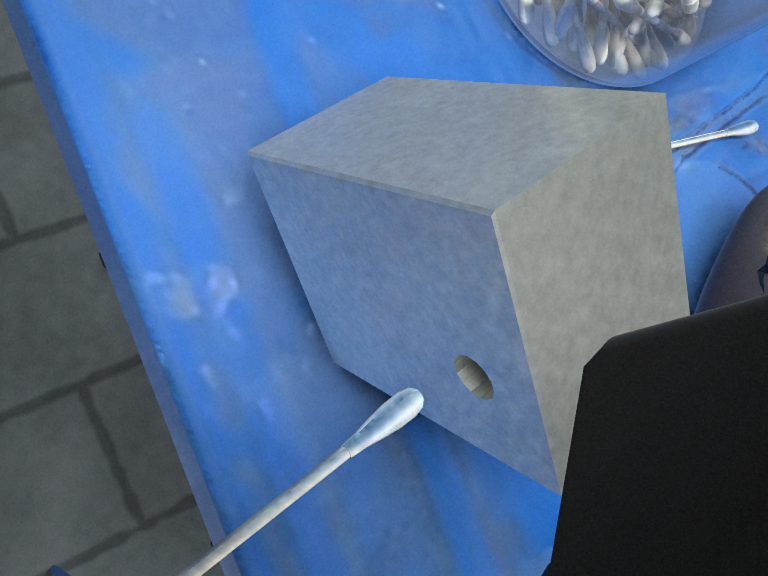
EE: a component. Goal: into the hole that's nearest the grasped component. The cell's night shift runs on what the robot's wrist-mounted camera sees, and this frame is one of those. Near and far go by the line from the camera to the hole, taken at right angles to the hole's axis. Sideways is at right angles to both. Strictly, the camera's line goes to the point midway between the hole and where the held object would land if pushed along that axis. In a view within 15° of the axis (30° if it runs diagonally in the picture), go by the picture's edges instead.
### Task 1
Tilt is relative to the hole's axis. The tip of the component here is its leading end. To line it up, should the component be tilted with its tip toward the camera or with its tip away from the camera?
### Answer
Tilt it 3° with its tip toward the camera.
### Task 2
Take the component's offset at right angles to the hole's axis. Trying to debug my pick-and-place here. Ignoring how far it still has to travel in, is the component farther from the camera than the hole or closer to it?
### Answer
Closer
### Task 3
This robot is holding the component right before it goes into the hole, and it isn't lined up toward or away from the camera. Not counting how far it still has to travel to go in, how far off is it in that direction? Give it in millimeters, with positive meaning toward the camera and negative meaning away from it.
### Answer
+5 mm
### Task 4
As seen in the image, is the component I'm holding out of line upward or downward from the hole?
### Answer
upward
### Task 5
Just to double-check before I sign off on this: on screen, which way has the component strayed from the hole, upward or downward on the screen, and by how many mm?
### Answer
Upward, 3 mm
